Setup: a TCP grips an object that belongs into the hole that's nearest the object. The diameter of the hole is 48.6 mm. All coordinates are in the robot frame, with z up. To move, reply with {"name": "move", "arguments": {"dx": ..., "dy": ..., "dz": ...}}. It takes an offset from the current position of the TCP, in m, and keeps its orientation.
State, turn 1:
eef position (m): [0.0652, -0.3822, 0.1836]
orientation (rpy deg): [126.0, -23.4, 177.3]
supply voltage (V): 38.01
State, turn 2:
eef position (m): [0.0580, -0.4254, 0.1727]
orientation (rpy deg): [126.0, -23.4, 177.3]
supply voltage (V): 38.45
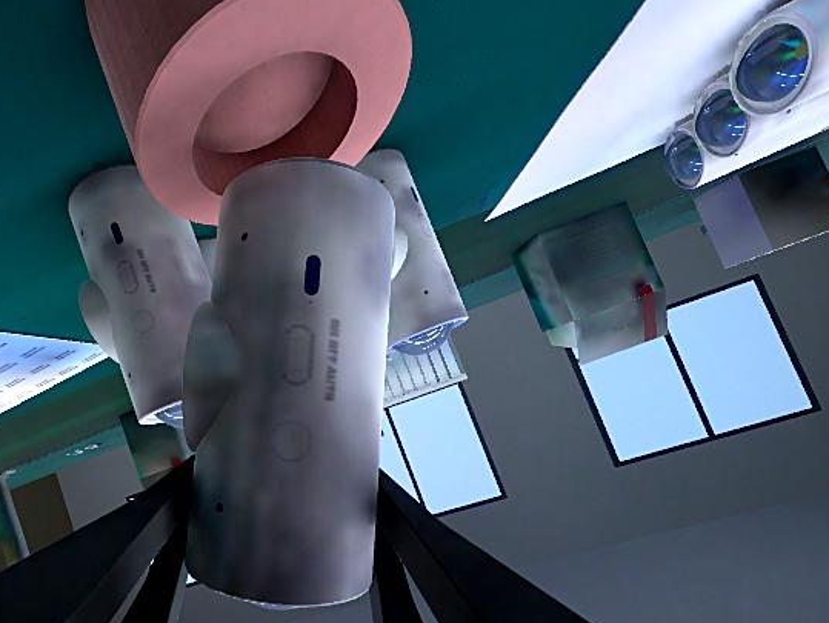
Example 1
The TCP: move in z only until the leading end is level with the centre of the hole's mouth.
{"name": "move", "arguments": {"dx": 0.0000, "dy": 0.0000, "dz": -0.0236}}
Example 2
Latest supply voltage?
38.45 V
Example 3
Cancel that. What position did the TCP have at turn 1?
[0.0652, -0.3822, 0.1836]
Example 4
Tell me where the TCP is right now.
[0.0580, -0.4254, 0.1727]
